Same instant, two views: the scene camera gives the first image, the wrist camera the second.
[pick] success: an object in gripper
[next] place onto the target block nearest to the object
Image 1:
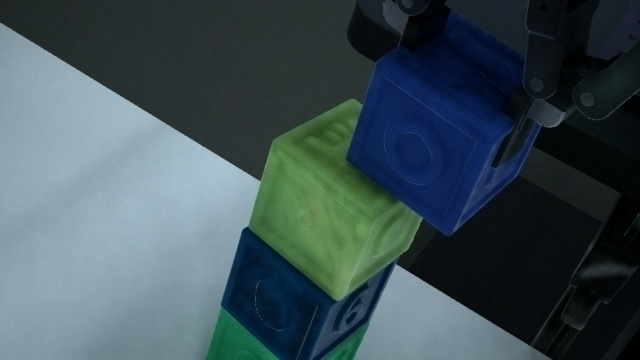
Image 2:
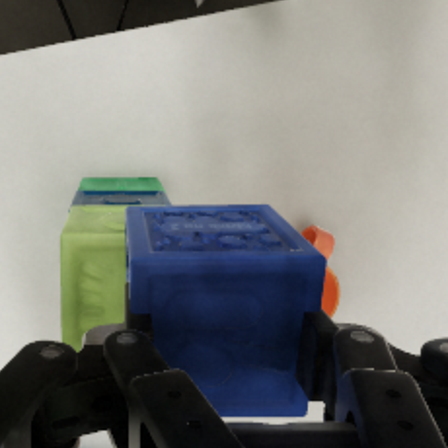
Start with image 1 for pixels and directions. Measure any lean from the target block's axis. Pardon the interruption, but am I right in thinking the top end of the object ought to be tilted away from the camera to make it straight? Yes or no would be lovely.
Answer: Yes
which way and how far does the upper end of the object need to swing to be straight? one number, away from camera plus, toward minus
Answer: +4°
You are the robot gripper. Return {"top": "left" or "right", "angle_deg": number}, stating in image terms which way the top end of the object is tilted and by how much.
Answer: {"top": "left", "angle_deg": 2}
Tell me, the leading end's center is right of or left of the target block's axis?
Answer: Right
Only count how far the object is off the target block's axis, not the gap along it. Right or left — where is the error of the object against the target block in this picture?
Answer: Right
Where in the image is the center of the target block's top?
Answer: (362, 151)
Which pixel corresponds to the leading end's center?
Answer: (431, 169)
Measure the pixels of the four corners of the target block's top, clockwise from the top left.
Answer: (273, 137), (352, 94), (448, 164), (373, 216)
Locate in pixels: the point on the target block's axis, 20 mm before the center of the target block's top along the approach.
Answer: (376, 114)
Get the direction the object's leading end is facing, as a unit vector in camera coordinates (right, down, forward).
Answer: [-0.21, 0.69, 0.69]
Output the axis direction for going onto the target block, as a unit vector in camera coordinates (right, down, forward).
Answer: [-0.25, 0.72, 0.65]
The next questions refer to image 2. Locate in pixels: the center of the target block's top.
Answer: (127, 298)
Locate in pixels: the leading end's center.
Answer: (194, 269)
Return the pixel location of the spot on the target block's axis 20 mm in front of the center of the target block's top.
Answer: (128, 319)
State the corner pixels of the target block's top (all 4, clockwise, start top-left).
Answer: (58, 234), (197, 234), (191, 357), (62, 356)
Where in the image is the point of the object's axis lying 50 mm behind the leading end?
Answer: (221, 337)
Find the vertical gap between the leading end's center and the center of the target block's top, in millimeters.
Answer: 3 mm
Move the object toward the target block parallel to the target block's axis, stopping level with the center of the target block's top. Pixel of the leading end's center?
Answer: (193, 266)
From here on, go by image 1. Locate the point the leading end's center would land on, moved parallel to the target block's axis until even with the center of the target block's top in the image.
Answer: (429, 175)
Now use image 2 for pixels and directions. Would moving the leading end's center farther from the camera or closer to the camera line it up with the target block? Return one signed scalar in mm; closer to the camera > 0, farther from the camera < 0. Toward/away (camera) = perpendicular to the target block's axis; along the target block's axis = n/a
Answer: -6
